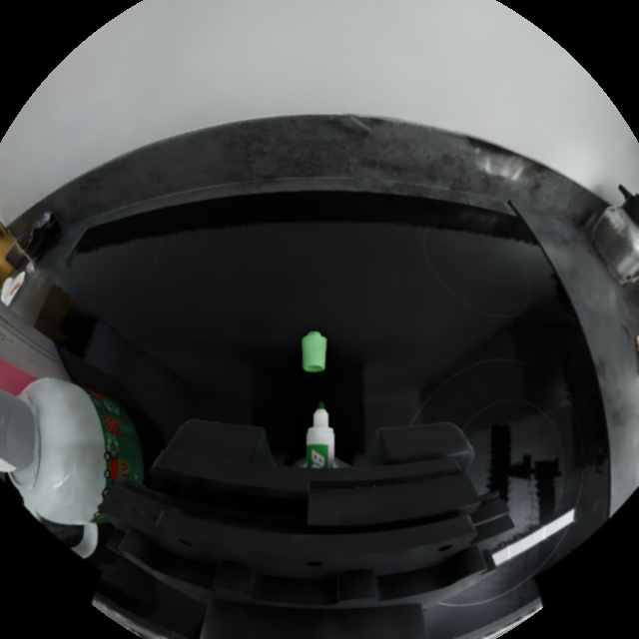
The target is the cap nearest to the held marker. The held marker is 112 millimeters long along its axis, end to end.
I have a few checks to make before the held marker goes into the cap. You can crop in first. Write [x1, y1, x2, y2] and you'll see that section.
[250, 330, 390, 470]
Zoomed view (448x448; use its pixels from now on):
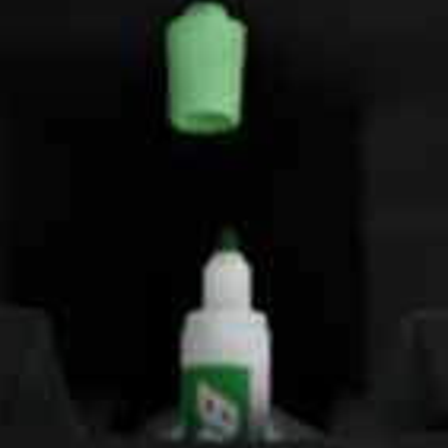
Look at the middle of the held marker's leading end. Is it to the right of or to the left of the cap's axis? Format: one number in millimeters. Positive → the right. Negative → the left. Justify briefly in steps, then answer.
Leading end at (227,227), cap at (204,122)
Gap along the axis ≈ 25.5 mm
Pushed straight in, it lands at (227,113)
Its miss has a component of 23.5 px to the right
Scale that way ≈ 4.46 px/mm
Offset = 23.5 / 4.46 = 5.3 mm
=> +5.3
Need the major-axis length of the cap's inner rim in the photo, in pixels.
62
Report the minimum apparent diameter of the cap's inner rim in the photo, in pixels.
19
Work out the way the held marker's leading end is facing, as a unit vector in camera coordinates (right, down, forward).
[0.02, -0.82, 0.57]
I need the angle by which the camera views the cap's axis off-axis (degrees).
72
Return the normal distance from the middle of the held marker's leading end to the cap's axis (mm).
8.2
